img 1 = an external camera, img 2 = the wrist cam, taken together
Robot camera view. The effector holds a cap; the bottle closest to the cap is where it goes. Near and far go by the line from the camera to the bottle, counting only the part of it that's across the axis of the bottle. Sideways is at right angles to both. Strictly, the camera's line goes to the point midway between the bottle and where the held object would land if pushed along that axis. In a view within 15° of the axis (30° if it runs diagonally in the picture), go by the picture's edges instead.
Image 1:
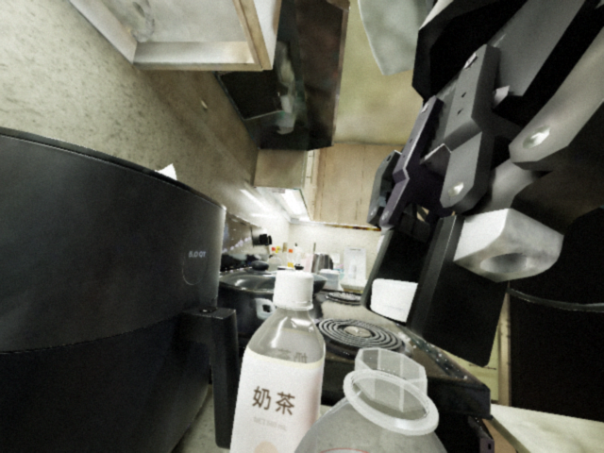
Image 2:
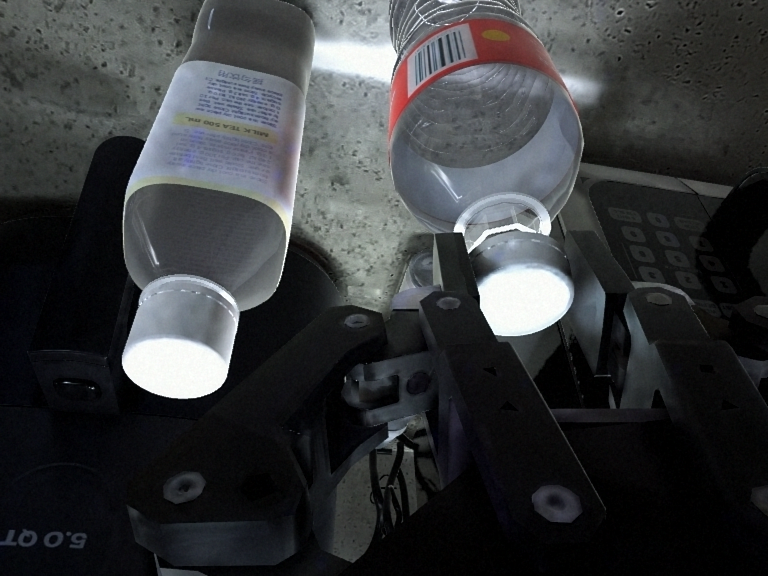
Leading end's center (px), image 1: (411, 316)
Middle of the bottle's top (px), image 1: (389, 362)
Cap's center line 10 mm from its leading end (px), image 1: (412, 288)
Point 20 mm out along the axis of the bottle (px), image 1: (392, 302)
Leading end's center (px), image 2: (512, 271)
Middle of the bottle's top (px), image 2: (507, 254)
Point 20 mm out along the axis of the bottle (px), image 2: (519, 305)
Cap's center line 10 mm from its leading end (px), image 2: (519, 298)
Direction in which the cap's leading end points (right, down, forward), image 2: [-0.01, -0.72, 0.70]
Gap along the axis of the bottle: 15 mm
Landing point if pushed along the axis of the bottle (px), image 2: (503, 232)
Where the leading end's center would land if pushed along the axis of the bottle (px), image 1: (409, 361)
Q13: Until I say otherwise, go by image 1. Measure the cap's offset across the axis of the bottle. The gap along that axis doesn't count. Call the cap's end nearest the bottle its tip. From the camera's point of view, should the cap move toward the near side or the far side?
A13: Toward the near side.
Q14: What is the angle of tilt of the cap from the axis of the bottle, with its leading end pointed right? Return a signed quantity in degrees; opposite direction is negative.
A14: 0
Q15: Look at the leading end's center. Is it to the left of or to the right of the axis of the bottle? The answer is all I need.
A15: Right
